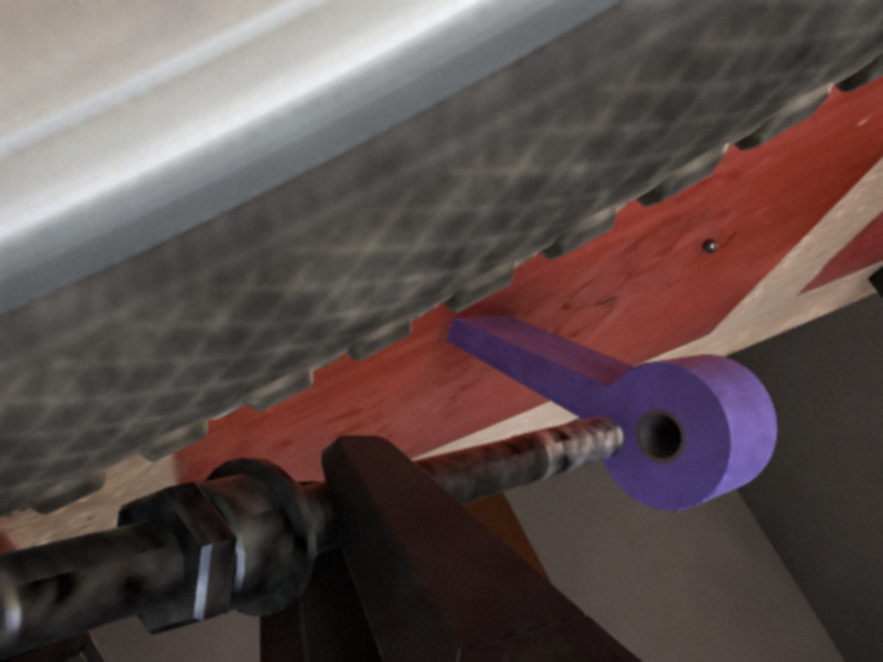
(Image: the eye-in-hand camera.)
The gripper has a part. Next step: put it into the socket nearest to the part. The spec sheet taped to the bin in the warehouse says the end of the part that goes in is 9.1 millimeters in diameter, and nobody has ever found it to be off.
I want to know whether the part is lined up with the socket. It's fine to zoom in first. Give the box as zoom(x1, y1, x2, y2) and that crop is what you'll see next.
zoom(440, 280, 700, 540)
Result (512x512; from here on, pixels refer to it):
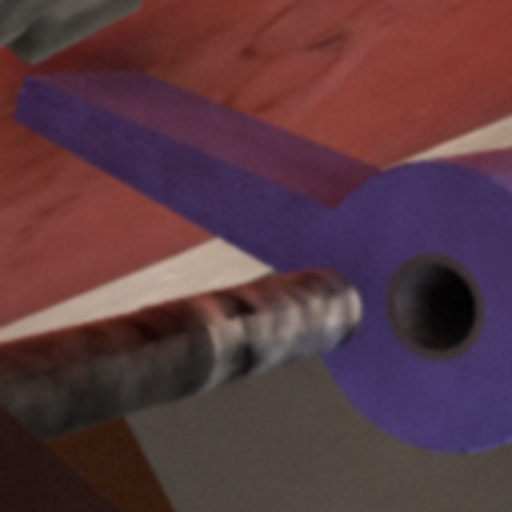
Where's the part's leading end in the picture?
(327, 307)
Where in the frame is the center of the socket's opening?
(434, 307)
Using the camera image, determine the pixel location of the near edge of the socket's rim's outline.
(473, 296)
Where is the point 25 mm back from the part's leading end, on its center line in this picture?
(229, 334)
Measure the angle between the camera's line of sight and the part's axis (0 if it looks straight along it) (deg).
23.6
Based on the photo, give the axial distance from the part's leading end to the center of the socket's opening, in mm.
16.3
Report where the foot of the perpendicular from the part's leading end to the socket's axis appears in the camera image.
(364, 326)
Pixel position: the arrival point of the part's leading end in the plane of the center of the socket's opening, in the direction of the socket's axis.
(398, 289)
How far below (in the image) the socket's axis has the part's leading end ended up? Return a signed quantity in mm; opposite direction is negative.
-3.1
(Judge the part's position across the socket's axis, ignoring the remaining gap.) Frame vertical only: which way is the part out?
Toward the top
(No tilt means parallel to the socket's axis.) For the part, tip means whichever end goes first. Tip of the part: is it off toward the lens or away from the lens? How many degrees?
Away from the lens, 8.2°
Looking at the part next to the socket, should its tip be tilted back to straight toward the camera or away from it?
Its tip should be tilted back toward the camera.
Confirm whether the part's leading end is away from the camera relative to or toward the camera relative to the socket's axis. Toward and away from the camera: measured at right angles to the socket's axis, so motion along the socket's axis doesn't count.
away
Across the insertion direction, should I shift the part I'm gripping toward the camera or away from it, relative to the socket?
I should shift it toward the camera.
